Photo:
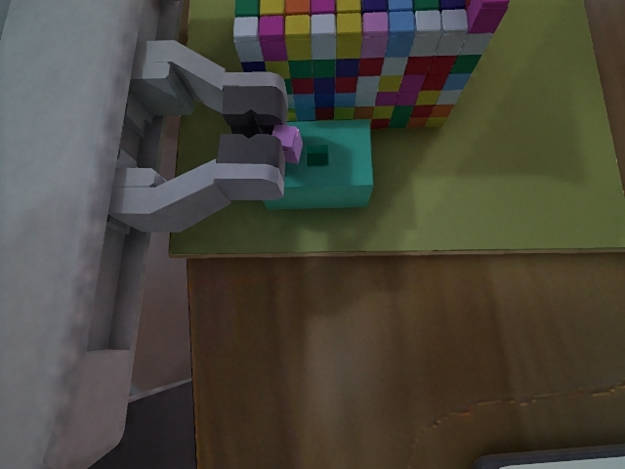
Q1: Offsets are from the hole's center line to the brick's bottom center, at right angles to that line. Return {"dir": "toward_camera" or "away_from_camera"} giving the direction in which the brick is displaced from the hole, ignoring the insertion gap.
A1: {"dir": "toward_camera"}

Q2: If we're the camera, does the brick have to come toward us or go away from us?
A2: away from us

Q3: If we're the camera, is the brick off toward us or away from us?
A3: toward us

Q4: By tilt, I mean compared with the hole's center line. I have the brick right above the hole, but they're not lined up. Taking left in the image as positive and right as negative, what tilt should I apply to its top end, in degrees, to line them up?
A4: -4°

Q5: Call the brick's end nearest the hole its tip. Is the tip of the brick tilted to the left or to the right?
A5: The tip is tilted to the right.

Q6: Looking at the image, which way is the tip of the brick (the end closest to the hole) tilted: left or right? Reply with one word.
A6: right

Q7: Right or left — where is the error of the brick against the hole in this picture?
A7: Left

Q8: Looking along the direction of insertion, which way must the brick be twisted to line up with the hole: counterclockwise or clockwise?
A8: counterclockwise

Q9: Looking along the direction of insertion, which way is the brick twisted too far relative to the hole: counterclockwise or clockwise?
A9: clockwise

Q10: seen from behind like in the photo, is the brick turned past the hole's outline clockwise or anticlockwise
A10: clockwise

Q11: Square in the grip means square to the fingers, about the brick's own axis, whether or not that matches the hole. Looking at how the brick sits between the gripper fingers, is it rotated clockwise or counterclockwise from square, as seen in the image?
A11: Clockwise

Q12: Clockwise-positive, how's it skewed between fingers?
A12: +9°
